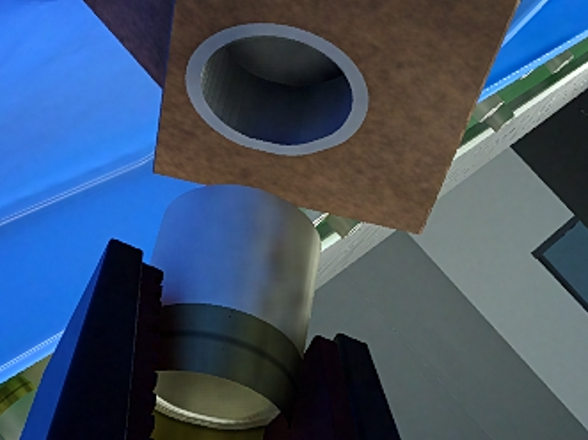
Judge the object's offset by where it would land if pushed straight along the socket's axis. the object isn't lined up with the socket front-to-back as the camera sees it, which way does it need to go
forward, toward the camera
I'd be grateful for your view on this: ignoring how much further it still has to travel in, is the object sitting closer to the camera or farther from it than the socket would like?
farther
